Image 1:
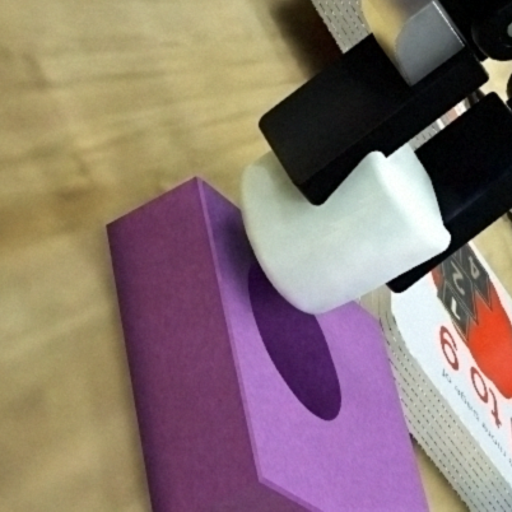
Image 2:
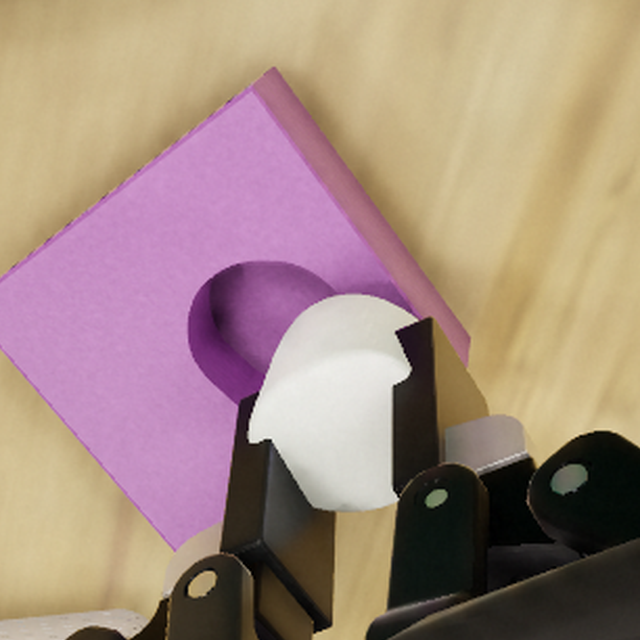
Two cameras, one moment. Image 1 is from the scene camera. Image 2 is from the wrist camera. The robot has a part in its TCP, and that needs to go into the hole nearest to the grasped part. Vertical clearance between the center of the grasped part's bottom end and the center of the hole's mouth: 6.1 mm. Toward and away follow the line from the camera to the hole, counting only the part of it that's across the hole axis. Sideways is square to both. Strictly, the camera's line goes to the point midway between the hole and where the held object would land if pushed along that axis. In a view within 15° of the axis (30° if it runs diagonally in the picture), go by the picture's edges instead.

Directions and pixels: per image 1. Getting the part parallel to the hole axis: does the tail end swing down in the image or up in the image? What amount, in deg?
0°

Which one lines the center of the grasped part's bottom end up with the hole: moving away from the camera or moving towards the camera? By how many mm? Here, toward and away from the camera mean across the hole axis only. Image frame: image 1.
away, 4.0 mm

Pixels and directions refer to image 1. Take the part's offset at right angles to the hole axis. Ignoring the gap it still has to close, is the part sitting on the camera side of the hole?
Yes
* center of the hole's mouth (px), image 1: x=294, y=339
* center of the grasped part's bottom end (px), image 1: x=273, y=246
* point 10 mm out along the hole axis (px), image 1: x=340, y=316
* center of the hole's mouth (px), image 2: x=275, y=339
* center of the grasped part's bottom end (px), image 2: x=366, y=364
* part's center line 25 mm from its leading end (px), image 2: x=347, y=426
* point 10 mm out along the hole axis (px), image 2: x=264, y=360
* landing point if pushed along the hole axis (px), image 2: x=370, y=351
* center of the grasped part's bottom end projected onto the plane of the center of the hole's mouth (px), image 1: x=245, y=261
